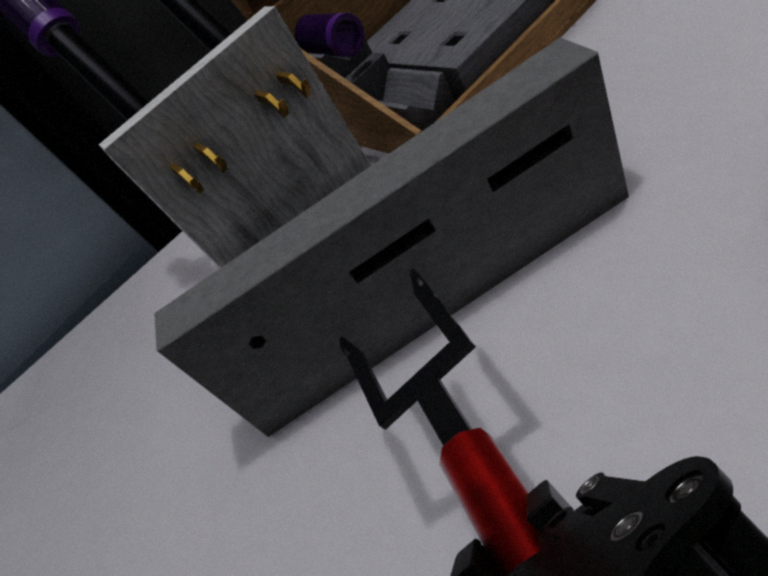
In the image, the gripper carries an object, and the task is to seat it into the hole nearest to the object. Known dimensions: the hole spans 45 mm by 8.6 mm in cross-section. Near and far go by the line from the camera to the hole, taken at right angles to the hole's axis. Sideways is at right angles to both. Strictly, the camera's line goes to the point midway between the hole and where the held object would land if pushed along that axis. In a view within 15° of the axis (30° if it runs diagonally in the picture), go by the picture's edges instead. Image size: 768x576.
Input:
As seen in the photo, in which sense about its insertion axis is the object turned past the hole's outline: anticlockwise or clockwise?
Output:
anticlockwise
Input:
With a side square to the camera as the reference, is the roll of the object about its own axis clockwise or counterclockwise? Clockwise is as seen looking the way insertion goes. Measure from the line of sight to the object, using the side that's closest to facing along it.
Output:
Counterclockwise
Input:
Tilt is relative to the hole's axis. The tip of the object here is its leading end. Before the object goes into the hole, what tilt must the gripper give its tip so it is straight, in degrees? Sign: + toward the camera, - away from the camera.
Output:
+4°
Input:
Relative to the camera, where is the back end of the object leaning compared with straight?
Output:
Toward the camera
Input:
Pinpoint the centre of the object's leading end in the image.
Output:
(378, 306)
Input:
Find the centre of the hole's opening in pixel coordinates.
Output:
(392, 251)
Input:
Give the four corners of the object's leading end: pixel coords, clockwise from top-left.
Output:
(338, 339), (412, 267), (418, 273), (344, 343)
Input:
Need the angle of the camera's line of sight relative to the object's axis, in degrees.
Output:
38°
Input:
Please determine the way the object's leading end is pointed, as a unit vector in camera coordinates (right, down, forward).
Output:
[-0.33, -0.50, 0.80]
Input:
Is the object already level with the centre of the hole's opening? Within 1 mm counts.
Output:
No
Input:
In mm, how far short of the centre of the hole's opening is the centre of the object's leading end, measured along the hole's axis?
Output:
30 mm
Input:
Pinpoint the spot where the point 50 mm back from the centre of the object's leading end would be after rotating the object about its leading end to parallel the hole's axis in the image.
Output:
(425, 388)
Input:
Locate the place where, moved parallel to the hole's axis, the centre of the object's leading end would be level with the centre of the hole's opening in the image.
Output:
(356, 268)
